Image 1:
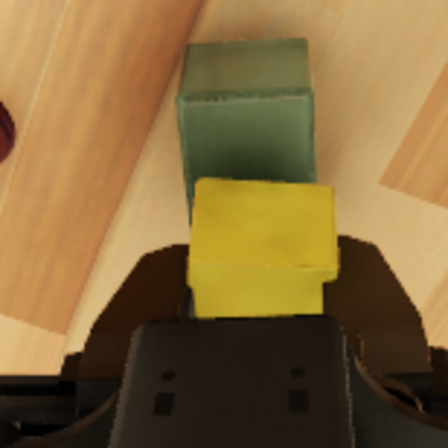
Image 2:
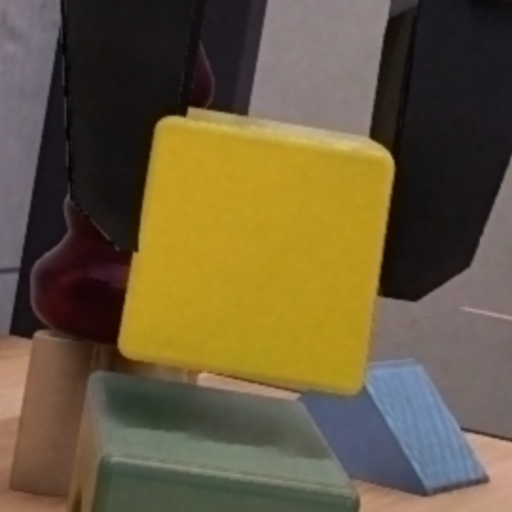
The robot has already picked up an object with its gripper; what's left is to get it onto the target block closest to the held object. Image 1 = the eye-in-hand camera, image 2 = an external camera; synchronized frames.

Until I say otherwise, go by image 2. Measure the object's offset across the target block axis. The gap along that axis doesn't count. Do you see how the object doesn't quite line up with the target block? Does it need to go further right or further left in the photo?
It needs to go further left.
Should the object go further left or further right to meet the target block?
left
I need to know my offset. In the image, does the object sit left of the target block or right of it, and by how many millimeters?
Right of it, 2 mm
